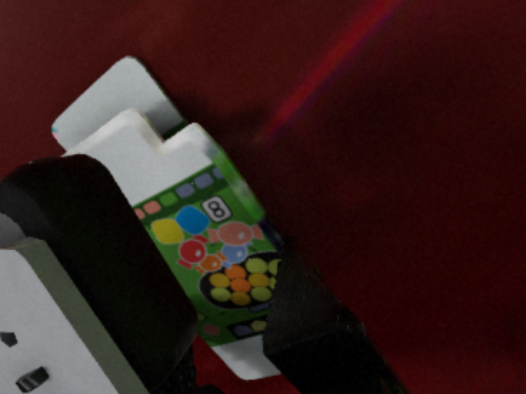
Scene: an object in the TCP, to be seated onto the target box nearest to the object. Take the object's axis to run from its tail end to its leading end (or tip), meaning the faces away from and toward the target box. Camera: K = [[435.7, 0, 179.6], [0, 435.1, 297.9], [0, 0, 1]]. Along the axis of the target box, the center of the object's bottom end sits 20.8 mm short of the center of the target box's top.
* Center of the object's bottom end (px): (215, 266)
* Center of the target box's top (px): (184, 231)
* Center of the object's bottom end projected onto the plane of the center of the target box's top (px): (219, 234)
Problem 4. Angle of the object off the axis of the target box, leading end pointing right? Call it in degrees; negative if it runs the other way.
8
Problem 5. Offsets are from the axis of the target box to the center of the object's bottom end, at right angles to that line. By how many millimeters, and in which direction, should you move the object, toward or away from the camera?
1 mm away from the camera
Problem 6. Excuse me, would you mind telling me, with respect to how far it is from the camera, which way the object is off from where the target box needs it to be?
Too near the camera
